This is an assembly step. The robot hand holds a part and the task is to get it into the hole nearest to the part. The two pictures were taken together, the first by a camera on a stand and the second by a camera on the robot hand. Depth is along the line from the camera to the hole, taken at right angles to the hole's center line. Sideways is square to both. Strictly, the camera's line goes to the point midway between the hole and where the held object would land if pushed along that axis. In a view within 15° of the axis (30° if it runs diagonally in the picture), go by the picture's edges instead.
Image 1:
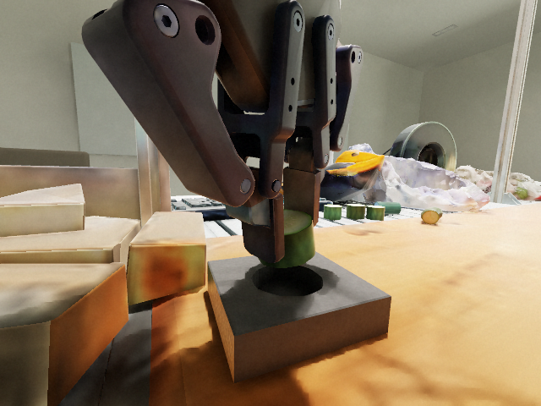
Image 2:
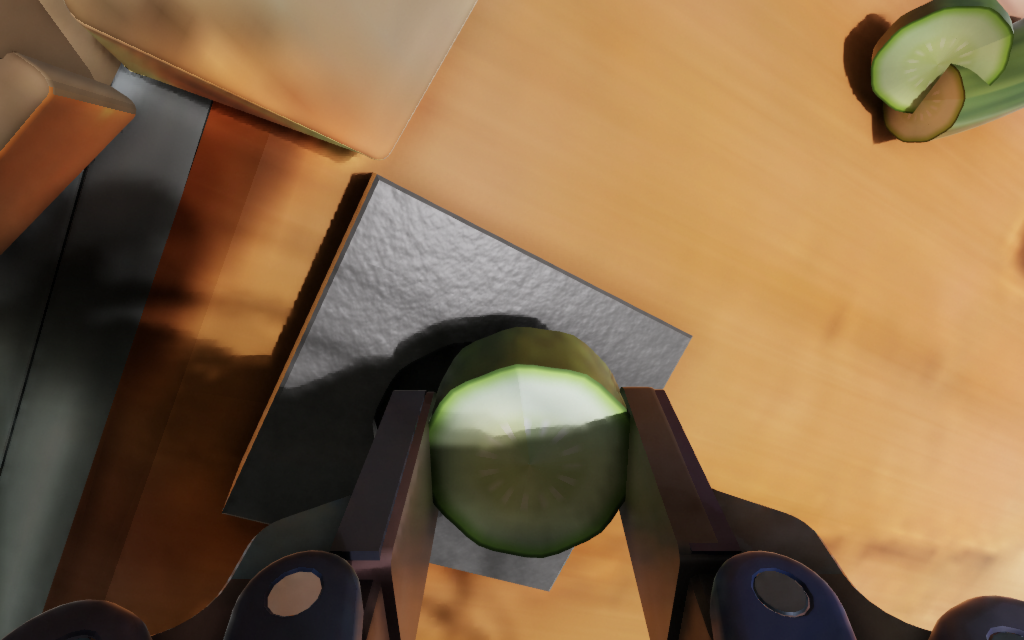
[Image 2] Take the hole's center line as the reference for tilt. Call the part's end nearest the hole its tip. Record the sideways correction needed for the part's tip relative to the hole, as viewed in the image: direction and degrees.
Left, 15°

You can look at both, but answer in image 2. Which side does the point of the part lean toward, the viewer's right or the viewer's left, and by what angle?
The viewer's right, 15°

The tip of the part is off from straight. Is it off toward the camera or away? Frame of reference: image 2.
away

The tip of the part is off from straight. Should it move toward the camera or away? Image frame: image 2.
toward

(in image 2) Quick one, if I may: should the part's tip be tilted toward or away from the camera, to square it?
Toward

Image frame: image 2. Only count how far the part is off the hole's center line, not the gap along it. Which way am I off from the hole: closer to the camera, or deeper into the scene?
Closer to the camera.

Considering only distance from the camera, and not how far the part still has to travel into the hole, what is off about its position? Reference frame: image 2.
It is too close to the camera

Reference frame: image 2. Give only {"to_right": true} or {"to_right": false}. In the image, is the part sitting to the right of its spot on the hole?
{"to_right": true}

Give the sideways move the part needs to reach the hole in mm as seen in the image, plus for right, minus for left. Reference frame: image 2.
-12 mm

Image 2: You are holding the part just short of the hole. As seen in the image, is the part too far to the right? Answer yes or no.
Yes
